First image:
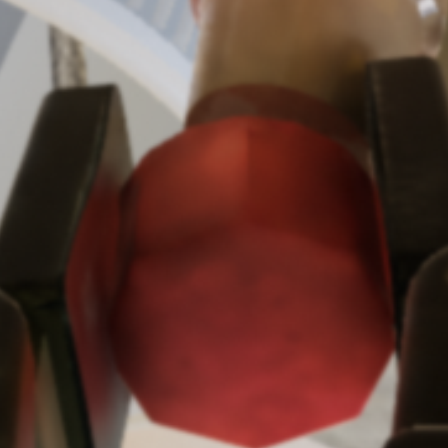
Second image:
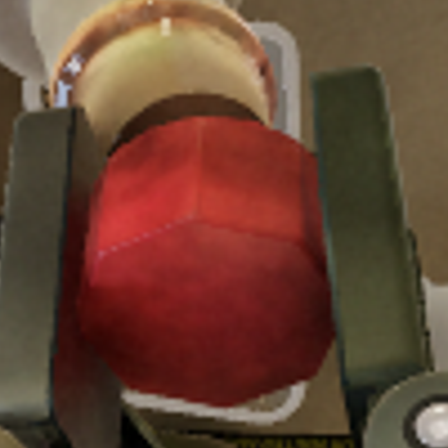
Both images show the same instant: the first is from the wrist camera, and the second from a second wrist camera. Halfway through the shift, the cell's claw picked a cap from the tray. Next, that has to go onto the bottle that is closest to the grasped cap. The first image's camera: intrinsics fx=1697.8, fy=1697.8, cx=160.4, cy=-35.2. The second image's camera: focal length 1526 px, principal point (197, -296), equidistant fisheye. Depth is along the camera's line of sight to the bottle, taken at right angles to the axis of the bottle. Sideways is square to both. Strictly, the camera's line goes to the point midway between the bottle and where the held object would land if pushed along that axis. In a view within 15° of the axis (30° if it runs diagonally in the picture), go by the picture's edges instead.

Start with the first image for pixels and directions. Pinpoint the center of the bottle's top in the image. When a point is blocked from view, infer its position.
(277, 150)
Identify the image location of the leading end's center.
(249, 229)
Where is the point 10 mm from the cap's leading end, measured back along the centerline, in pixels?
(249, 305)
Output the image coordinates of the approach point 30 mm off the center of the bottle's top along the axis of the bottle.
(199, 431)
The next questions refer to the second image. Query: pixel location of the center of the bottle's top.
(191, 172)
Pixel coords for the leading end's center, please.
(214, 215)
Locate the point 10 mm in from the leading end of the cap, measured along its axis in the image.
(212, 285)
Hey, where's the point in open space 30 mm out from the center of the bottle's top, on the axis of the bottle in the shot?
(253, 315)
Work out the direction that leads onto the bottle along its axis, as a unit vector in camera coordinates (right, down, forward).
[-0.18, -0.12, 0.98]
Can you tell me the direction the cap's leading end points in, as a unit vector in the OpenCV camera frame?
[0.03, -0.38, 0.93]
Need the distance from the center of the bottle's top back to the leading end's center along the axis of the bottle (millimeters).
10
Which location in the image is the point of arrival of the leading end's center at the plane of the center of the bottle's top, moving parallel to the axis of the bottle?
(196, 174)
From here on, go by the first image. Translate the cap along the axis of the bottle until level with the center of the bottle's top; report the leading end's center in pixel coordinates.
(272, 147)
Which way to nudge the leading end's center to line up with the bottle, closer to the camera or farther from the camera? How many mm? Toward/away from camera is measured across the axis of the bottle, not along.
0 mm
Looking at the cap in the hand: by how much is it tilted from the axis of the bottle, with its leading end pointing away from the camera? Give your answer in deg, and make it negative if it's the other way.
16
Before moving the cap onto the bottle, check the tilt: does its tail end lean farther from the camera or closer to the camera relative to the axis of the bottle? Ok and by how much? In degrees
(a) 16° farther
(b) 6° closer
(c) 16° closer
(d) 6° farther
c
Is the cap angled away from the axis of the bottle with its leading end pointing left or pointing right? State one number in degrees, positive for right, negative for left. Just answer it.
-10
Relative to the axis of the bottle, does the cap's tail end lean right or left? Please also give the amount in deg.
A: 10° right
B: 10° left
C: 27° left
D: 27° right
A
